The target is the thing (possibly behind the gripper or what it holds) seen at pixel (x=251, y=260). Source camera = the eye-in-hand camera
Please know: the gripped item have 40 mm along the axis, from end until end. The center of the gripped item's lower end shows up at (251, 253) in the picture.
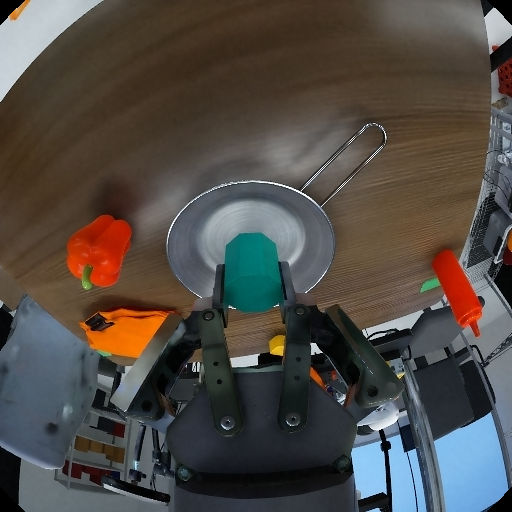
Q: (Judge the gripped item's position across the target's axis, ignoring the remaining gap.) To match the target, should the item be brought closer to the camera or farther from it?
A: Farther
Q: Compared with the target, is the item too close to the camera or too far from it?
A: Too close
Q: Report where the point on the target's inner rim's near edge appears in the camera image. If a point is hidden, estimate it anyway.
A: (247, 184)
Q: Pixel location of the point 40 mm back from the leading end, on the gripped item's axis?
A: (253, 295)
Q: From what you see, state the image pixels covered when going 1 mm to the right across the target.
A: 1.3
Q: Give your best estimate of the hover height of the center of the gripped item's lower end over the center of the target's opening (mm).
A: 4.9 mm
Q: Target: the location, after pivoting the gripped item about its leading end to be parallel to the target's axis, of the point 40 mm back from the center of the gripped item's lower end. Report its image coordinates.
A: (253, 295)
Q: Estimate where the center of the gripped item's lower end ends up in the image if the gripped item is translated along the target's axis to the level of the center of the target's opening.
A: (251, 248)
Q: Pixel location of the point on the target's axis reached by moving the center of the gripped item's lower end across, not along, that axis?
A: (251, 264)
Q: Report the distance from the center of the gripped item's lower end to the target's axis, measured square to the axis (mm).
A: 12.2 mm
